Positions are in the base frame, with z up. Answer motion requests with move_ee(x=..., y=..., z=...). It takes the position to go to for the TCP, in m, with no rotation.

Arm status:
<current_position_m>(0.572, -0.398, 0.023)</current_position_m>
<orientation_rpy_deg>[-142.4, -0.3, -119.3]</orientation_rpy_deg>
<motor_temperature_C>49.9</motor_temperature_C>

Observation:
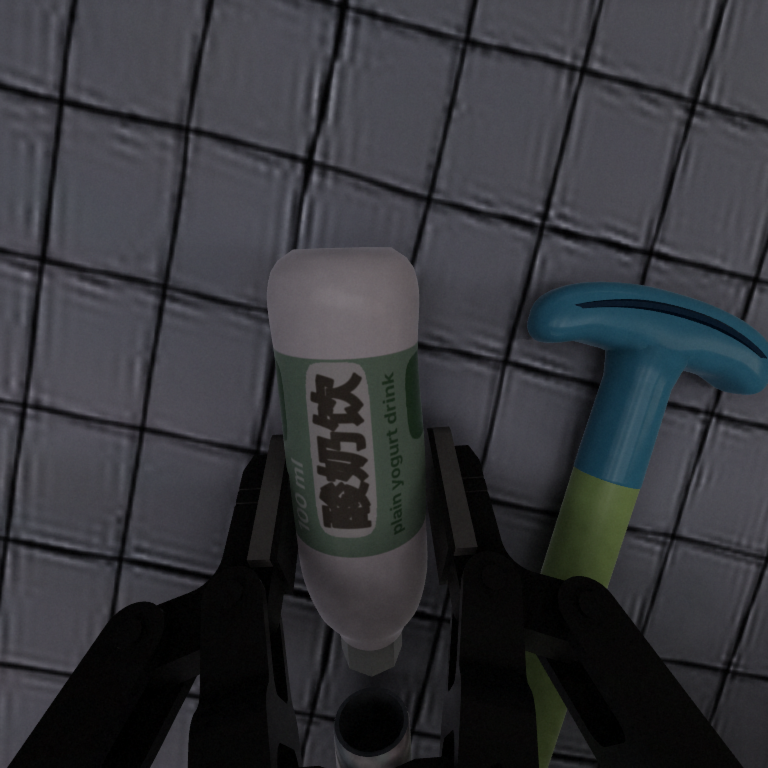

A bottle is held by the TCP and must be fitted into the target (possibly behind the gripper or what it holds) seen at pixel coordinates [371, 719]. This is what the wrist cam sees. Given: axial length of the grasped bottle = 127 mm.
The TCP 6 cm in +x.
move_ee(x=0.632, y=-0.398, z=0.023)
